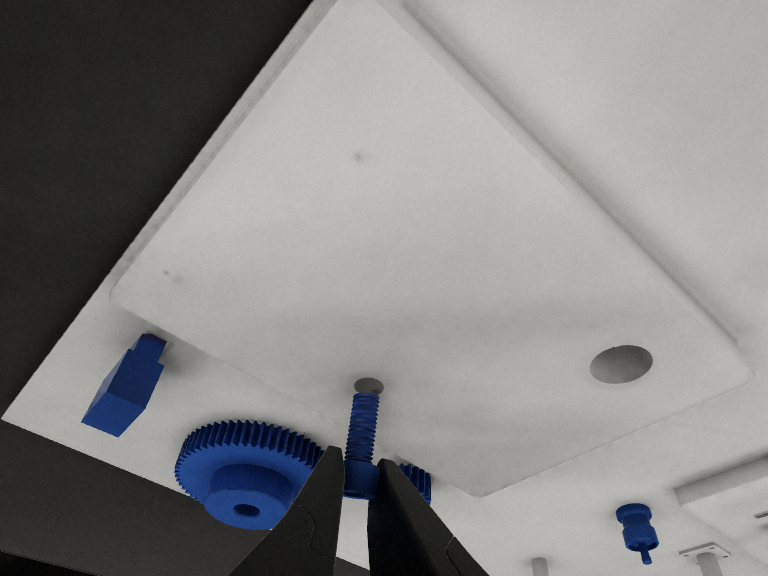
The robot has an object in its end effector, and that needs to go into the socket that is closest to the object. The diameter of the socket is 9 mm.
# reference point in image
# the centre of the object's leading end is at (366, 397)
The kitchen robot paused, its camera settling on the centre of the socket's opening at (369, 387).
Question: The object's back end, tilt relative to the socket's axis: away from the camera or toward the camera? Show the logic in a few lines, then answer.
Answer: If it were straight, the object would be seen about 54° from end-on
It's seen about 71° from end-on
Its back end leans 71 - 54 = 17° away from the camera, so its leading end points toward the camera
Answer: away
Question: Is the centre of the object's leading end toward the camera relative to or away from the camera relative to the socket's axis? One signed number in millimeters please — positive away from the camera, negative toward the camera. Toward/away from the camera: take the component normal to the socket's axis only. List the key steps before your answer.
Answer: Leading end at (366, 397), socket at (369, 387)
Gap along the axis ≈ 3.6 mm
Pushed straight in, it lands at (367, 387)
Its miss has a component of 0.4 px away from the camera
Scale that way ≈ 2.01 px/mm
Offset = 0.4 / 2.01 = 0.2 mm
Answer: +0.2
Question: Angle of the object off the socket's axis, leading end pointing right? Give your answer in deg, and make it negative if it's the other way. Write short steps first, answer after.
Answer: Leading end at (366, 397)
20 mm back along its center line: (357, 464)
If it were straight, that would be at (360, 456)
The difference has a component of 2.7 px left
At about 3.58 px/mm, that's 2.7 / 3.58 = 0.8 mm
Its back end leans asin(0.8 / 20) = 2° that way, so its leading end points right
Answer: +2
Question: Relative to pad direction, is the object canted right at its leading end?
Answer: no
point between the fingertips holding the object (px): (361, 462)
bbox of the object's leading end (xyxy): [353, 392, 379, 401]
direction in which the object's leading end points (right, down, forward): [0.11, -0.86, 0.50]
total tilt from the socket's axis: 18 degrees
